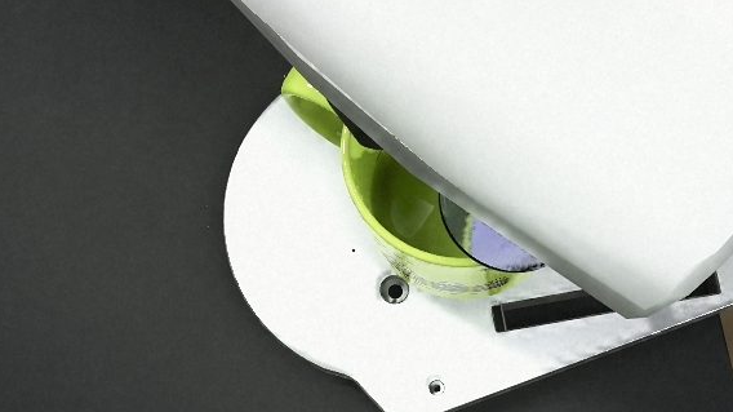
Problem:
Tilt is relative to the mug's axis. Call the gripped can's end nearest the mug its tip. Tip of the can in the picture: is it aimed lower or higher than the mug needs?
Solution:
higher
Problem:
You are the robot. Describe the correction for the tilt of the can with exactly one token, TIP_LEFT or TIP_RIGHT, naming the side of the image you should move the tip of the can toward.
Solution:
TIP_RIGHT
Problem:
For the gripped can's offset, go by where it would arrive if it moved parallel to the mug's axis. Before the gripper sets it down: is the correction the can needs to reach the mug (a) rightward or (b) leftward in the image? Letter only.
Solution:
b
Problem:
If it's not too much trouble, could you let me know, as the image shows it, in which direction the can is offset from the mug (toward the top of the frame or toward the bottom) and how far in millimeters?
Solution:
Toward the bottom of the frame, 19.9 mm
